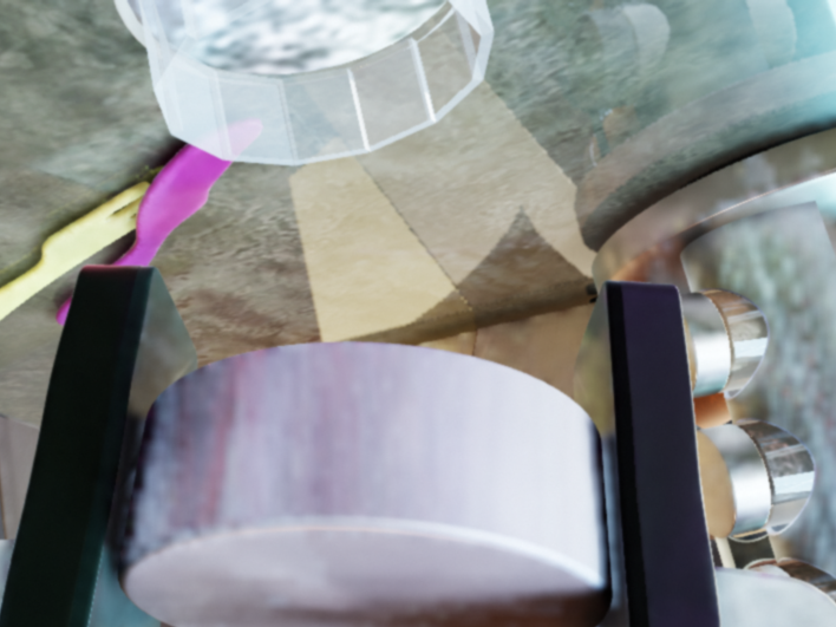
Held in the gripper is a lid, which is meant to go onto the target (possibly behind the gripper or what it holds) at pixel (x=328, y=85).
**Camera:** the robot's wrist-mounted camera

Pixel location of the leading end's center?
(373, 453)
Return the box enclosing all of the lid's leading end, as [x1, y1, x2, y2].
[146, 340, 601, 529]
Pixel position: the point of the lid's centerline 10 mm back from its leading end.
(367, 555)
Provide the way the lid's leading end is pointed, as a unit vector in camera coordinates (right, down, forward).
[0.04, -0.86, 0.50]
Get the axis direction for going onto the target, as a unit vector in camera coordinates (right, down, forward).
[-0.21, -0.94, 0.26]
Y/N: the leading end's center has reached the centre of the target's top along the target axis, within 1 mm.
No
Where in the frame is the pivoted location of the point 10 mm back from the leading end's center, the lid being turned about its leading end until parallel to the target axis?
(395, 557)
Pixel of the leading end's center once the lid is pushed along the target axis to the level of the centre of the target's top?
(295, 80)
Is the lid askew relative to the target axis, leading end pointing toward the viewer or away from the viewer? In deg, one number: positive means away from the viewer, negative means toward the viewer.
16
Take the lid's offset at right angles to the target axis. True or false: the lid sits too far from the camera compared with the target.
False
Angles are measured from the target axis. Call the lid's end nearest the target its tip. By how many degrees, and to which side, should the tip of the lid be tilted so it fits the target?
14° to the left
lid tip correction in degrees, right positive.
-14
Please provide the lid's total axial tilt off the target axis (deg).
21
